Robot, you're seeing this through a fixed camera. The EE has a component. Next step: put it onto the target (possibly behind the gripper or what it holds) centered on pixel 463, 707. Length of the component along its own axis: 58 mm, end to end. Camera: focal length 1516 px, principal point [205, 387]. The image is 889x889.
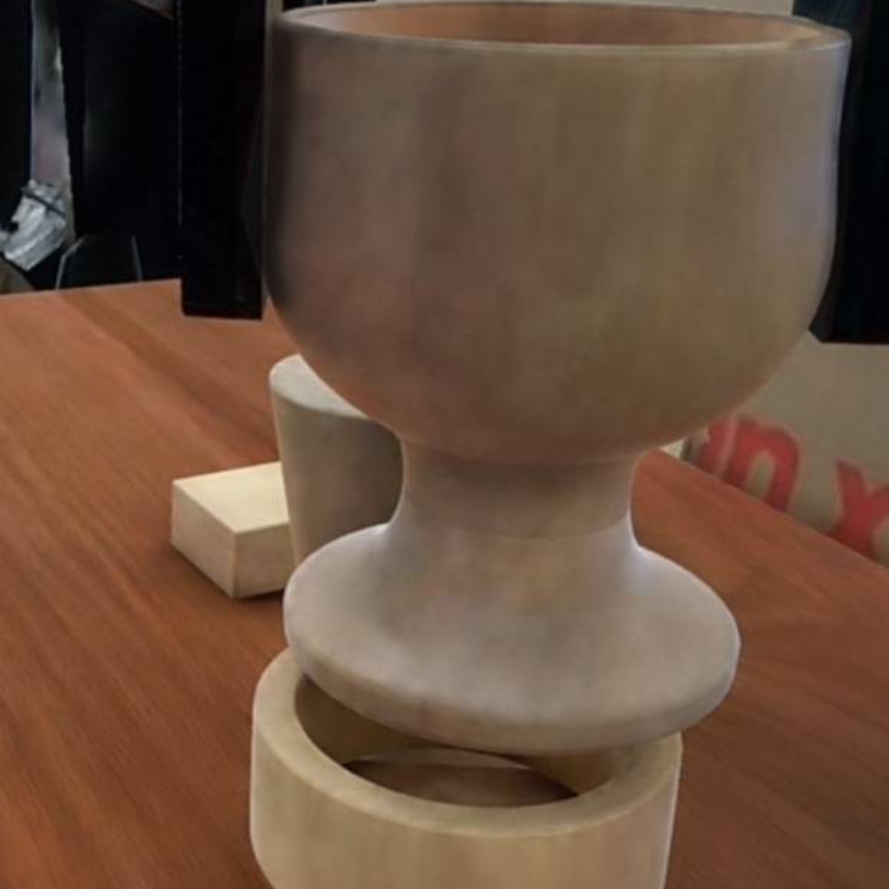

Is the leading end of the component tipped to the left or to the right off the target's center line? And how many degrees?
Right, 1°
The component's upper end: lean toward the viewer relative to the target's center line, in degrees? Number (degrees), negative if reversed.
0
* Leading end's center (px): [503, 642]
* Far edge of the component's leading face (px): [508, 553]
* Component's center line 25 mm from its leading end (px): [522, 392]
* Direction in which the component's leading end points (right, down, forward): [-0.01, 0.95, 0.31]
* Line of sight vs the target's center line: 60°
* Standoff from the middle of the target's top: 7 mm
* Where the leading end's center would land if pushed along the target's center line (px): [497, 710]
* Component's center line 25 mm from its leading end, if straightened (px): [524, 392]
